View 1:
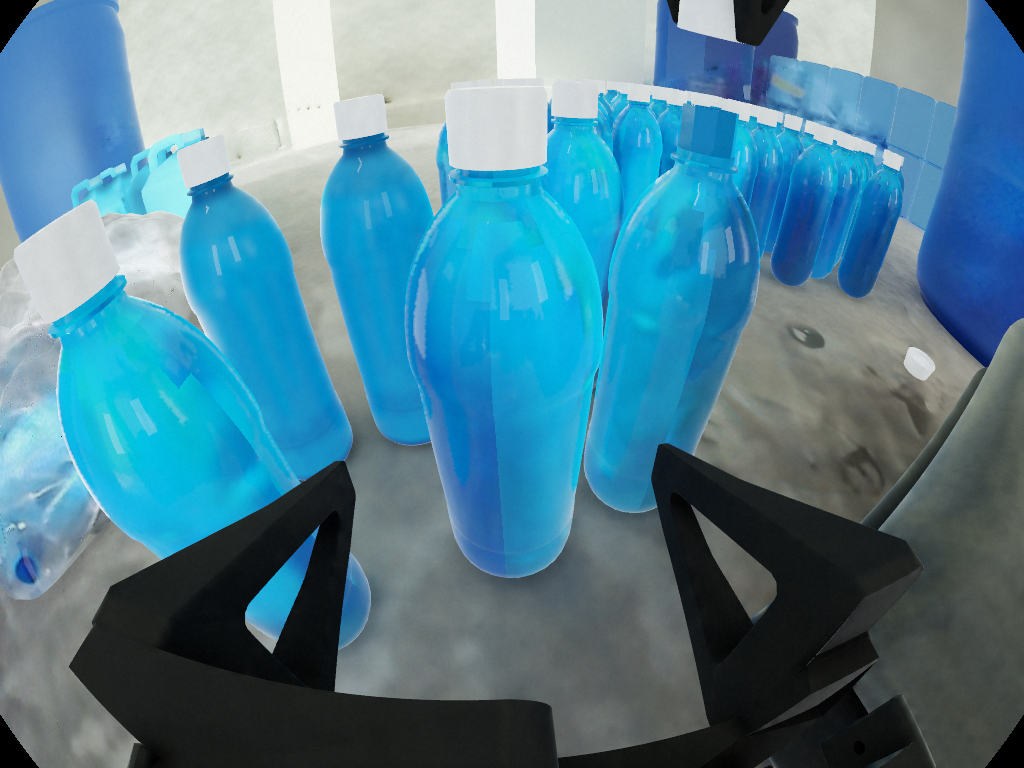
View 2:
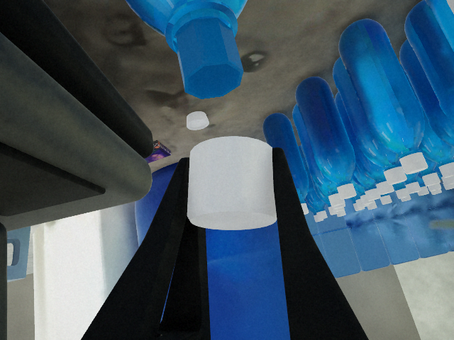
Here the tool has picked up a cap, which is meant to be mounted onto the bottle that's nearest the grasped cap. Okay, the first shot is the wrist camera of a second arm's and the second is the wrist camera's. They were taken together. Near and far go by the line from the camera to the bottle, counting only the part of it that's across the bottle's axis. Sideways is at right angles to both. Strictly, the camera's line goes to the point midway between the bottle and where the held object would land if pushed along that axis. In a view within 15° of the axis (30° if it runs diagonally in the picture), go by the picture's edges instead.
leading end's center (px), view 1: (713, 34)
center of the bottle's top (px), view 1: (711, 108)
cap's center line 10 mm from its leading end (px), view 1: (716, 13)
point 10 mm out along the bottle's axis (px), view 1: (713, 86)
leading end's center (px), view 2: (232, 156)
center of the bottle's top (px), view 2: (213, 81)
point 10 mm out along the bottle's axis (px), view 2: (218, 103)
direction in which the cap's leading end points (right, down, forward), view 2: [-0.01, -0.92, 0.38]
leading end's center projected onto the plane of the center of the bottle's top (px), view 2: (213, 78)
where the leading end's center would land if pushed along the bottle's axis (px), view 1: (707, 107)

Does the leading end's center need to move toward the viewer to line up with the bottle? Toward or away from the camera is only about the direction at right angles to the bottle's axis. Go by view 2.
no

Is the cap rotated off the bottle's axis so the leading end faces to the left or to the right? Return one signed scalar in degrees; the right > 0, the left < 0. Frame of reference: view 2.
11

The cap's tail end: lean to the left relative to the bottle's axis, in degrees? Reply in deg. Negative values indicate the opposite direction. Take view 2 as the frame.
11

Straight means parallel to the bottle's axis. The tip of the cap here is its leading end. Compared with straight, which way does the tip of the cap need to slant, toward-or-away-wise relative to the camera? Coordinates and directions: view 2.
Toward the camera
